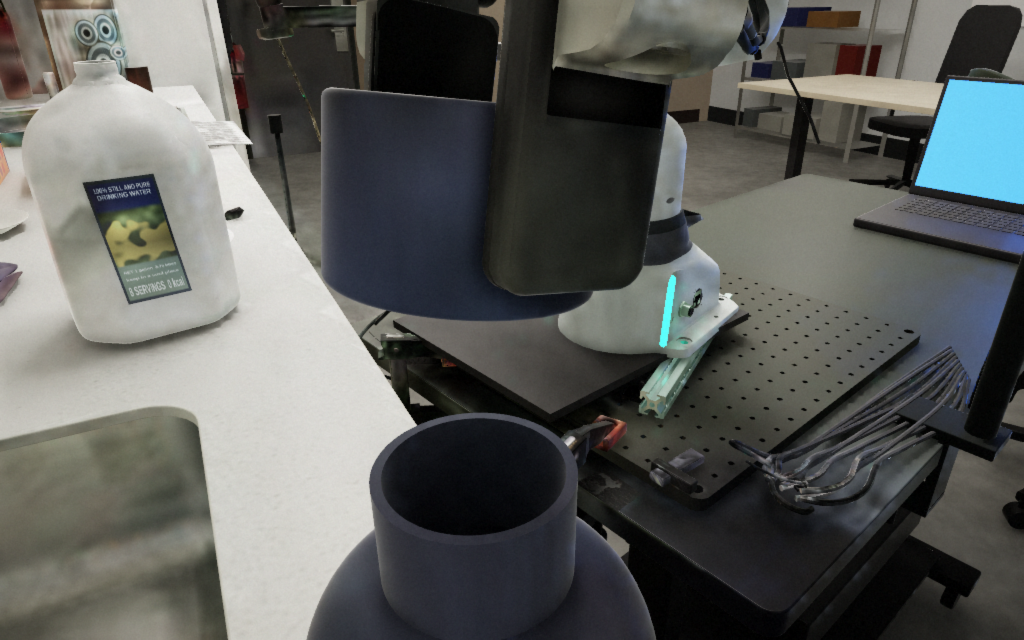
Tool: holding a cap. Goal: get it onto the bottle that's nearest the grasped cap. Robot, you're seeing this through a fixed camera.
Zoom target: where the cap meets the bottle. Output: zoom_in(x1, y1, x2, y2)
zoom_in(210, 30, 820, 640)
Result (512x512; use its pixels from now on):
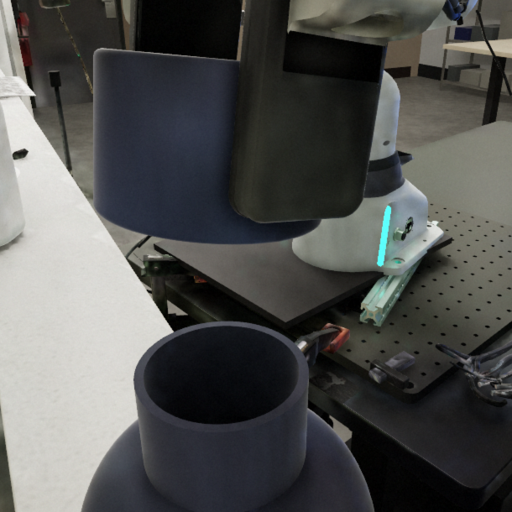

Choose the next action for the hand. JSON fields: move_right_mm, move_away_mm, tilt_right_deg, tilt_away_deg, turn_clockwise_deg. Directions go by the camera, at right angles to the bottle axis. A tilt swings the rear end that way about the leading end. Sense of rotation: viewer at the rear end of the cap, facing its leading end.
{"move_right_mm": 1.0, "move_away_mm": -3.6, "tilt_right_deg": -6, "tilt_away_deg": -7, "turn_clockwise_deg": 0}

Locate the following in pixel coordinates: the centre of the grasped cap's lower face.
[209, 210]

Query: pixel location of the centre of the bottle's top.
[221, 368]

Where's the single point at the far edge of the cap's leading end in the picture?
[207, 186]

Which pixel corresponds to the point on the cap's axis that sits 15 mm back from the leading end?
[214, 130]

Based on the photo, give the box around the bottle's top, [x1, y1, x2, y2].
[133, 320, 309, 432]

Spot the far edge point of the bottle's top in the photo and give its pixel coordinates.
[219, 320]

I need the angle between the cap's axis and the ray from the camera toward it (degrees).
75

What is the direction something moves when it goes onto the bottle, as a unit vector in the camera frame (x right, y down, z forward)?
[0.01, 0.90, 0.43]

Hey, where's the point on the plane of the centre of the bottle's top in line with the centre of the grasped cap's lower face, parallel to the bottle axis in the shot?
[216, 358]
